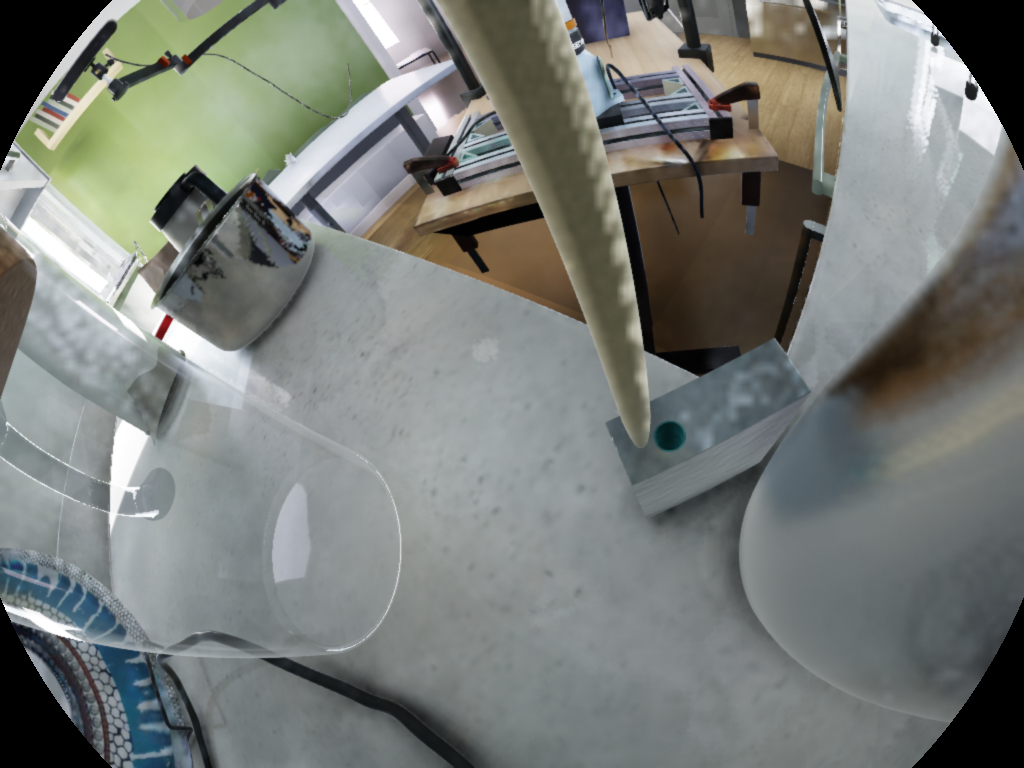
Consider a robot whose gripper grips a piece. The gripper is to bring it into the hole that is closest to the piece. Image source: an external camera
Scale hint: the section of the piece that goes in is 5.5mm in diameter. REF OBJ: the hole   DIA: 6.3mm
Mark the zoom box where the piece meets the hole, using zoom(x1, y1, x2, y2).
zoom(580, 370, 710, 500)
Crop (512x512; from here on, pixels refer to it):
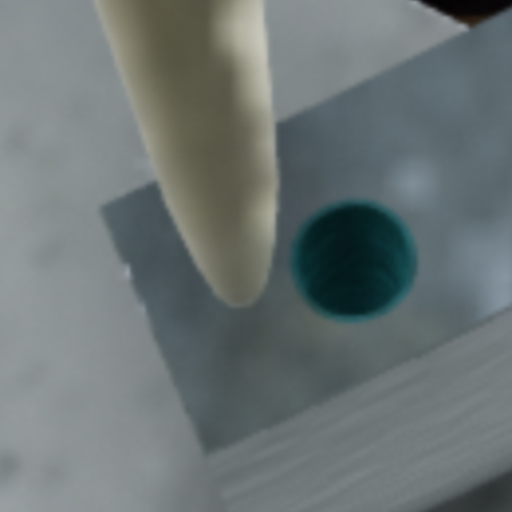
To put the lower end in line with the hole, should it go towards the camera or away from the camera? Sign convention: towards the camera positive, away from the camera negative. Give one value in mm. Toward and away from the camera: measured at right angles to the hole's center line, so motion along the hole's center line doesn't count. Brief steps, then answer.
Lower end at (240, 287), hole at (353, 260)
Gap along the axis ≈ 3.0 mm
Pushed straight in, it lands at (244, 304)
Its miss has a component of 28.5 px towards the camera
Scale that way ≈ 17.34 px/mm
Offset = 28.5 / 17.34 = 1.6 mm
=> -1.6
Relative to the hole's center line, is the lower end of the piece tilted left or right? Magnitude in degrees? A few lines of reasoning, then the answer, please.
Lower end at (240, 287)
20 mm back along its center line: (211, 144)
If it were straight, that would be at (204, 139)
The difference has a component of 6.8 px right
At about 24.07 px/mm, that's 6.8 / 24.07 = 0.3 mm
Its upper end leans asin(0.3 / 20) = 1° that way, so its lower end points left
=> 1° left
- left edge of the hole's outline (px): (296, 268)
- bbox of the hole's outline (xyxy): [297, 205, 410, 315]
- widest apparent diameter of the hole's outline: 114 px
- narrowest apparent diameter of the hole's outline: 109 px
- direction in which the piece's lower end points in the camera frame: [0.36, 0.43, 0.83]
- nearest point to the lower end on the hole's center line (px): (353, 241)
